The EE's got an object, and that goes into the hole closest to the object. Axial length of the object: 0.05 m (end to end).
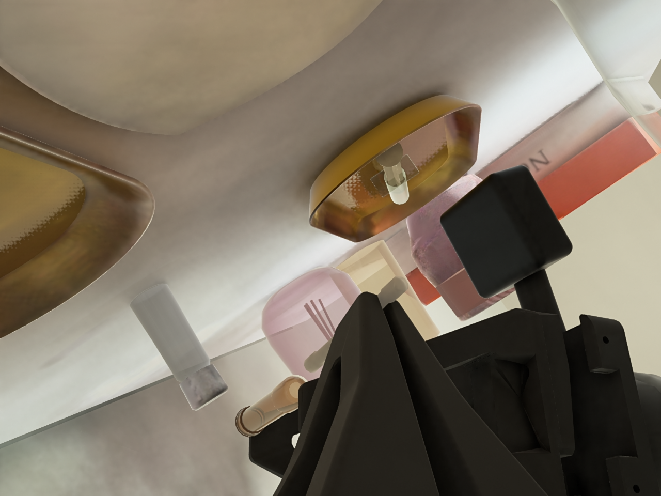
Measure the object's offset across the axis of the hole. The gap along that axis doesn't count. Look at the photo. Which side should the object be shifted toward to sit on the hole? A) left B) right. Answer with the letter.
B
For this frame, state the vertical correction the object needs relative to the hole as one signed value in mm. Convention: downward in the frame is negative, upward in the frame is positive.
+1.3 mm
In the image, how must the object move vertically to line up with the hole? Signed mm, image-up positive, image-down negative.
+1.3 mm
